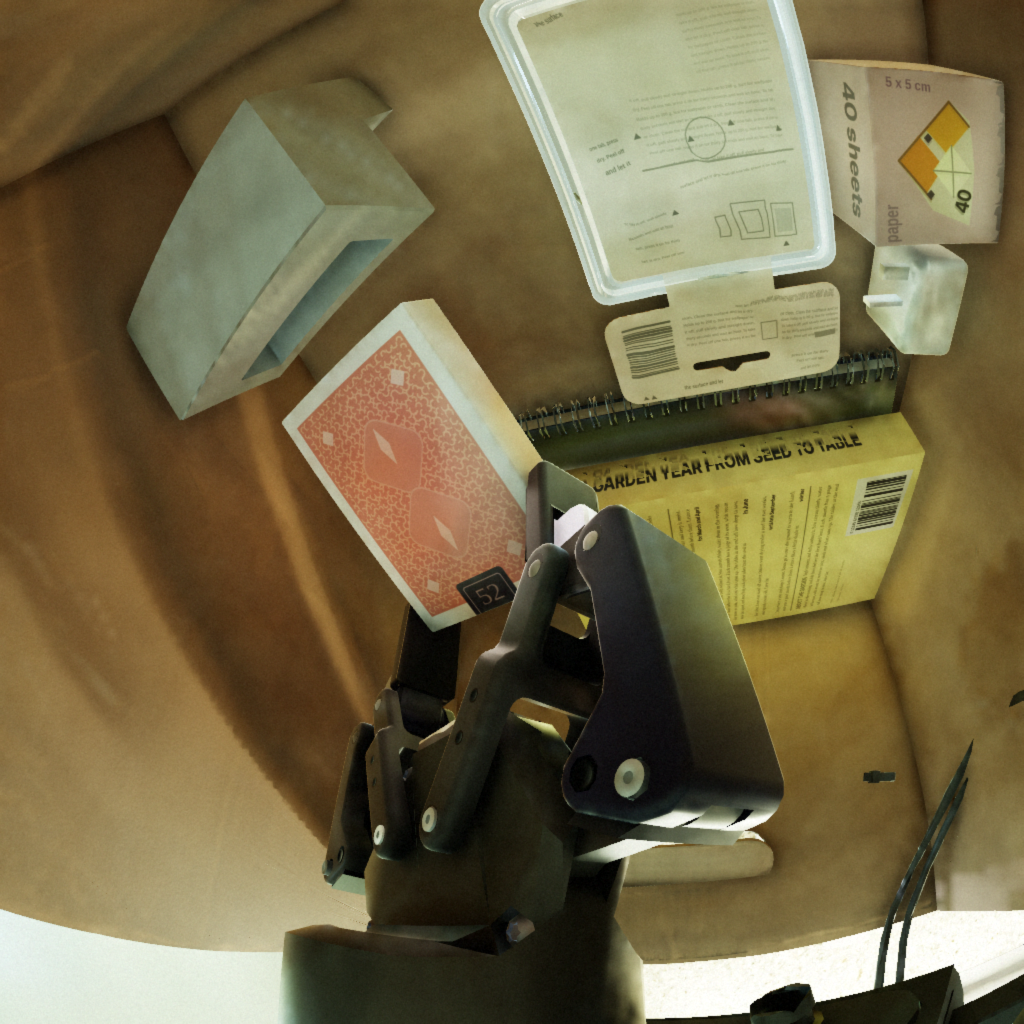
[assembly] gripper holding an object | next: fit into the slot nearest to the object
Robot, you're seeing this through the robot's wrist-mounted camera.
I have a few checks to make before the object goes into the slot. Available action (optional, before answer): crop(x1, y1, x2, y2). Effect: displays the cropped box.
crop(130, 150, 700, 720)
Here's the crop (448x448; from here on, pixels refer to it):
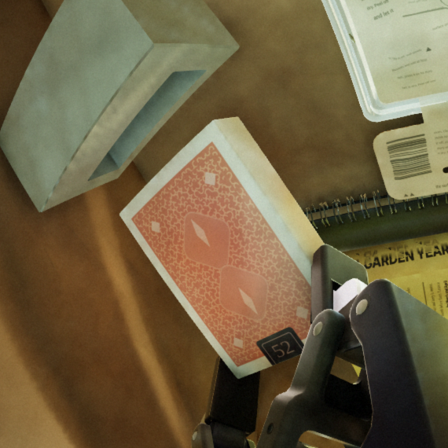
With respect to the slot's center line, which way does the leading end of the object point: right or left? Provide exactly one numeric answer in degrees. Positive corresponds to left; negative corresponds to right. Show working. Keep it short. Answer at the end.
Leading end at (172, 166)
50 mm back along its center line: (240, 266)
If it were straight, that would be at (242, 264)
The difference has a component of 3.0 px left
At about 2.43 px/mm, that's 3.0 / 2.43 = 1.2 mm
Its rear end leans asin(1.2 / 50) = 1° that way, so its leading end points right
Final answer: -1
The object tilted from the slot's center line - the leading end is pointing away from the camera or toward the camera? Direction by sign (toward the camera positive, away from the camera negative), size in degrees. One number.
-1
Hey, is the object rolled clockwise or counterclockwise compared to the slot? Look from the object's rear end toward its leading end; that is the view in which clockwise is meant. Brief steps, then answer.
Across its leading end, its midline runs from (131, 208) to (226, 117)
Matched to the slot, that would run from (133, 207) to (224, 117)
So it's rolled about 3° clockwise
Final answer: clockwise
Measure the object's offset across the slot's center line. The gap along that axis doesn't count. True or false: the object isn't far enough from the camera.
False
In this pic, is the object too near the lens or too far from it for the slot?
Too far
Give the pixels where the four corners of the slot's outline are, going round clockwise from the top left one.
(173, 71), (207, 69), (118, 168), (86, 181)
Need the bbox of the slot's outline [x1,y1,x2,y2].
[86, 69, 207, 181]
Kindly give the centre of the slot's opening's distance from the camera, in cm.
16.9 cm
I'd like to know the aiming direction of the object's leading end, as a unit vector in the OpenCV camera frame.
[-0.55, -0.81, -0.19]
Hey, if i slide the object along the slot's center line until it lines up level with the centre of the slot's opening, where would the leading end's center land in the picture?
(146, 129)
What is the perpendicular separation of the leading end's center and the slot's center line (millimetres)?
6.9 mm
